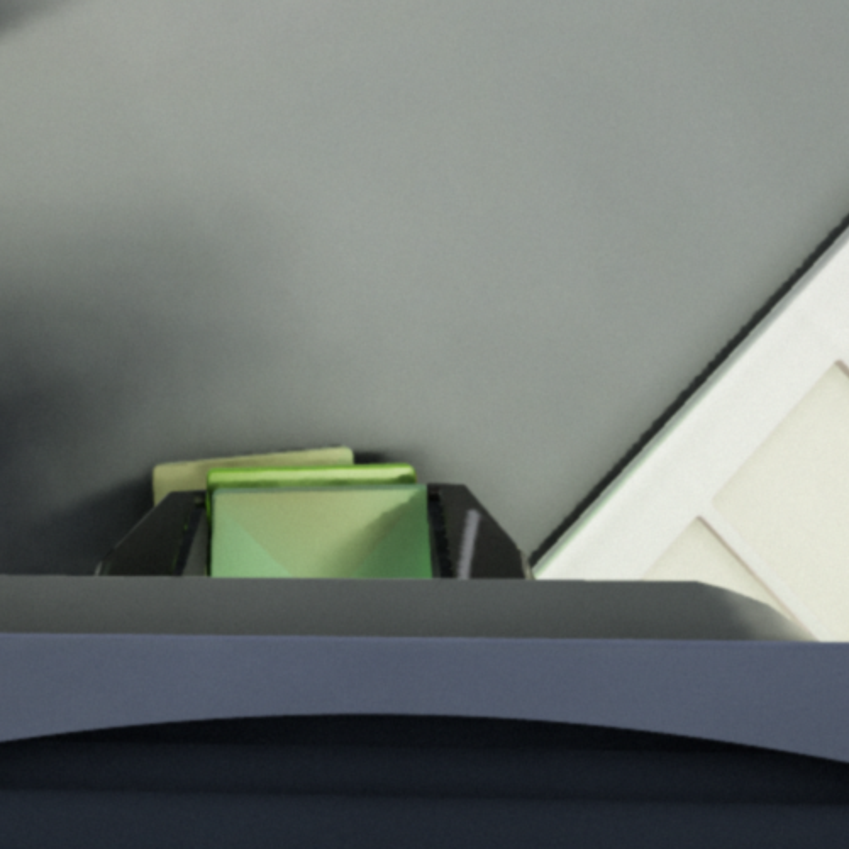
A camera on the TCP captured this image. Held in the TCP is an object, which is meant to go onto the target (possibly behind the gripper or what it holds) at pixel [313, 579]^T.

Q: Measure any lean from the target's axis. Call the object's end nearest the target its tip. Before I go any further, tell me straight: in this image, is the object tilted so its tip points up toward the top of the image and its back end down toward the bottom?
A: Yes

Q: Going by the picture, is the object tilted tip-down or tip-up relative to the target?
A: tip-up

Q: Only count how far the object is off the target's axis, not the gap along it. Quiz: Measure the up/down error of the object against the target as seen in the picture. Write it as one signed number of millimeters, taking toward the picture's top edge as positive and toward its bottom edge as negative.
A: -1.5 mm

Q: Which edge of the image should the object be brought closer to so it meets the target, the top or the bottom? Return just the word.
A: top

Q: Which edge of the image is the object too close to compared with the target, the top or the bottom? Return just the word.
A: bottom
